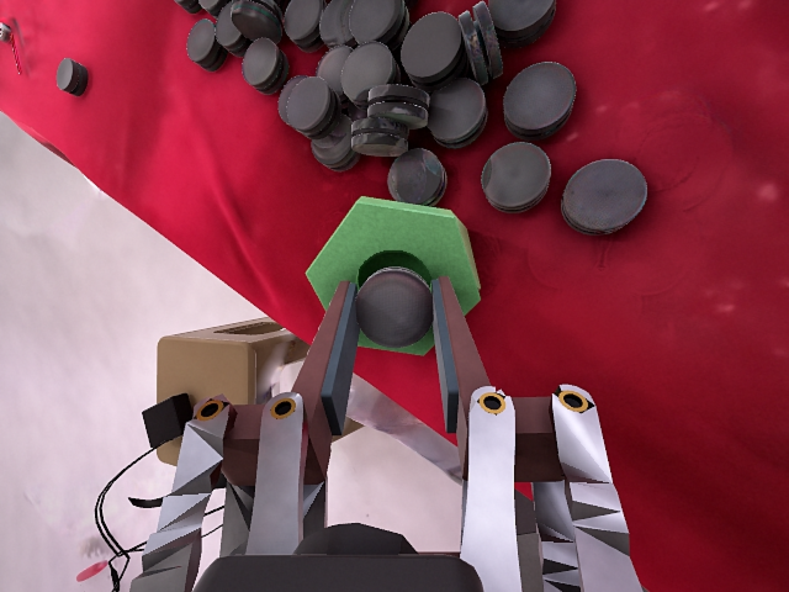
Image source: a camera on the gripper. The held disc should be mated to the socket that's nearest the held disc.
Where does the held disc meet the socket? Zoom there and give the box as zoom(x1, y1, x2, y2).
zoom(280, 200, 460, 380)
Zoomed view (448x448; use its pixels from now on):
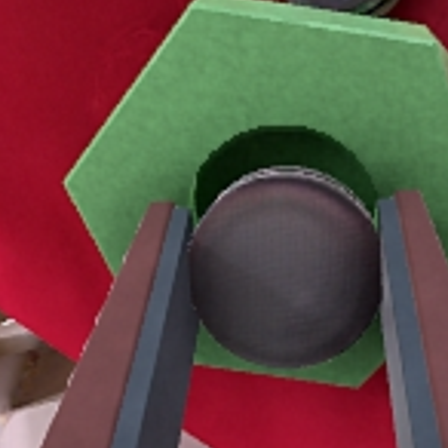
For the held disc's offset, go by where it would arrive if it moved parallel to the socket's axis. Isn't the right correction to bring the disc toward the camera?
Yes
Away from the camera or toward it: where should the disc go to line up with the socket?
Toward it
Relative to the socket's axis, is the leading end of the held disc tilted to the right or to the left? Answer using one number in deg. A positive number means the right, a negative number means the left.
1
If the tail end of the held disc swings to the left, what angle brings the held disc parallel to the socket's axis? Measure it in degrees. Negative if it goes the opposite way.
-1
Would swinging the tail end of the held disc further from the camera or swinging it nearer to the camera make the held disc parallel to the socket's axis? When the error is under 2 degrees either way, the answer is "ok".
further
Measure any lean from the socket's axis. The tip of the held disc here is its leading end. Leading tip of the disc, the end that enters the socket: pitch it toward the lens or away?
Toward the lens
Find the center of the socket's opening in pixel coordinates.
(283, 216)
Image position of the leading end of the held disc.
(288, 257)
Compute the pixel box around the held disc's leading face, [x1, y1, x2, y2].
[196, 165, 380, 344]
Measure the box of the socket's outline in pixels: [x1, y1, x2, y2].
[187, 124, 378, 300]
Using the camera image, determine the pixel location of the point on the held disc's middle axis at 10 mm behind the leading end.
(285, 271)
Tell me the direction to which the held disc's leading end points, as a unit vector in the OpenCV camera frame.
[0.04, -0.21, 0.98]
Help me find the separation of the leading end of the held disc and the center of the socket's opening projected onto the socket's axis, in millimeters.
6.8
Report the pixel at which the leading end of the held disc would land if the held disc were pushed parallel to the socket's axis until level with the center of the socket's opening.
(289, 241)
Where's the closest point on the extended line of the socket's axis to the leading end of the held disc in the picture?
(281, 231)
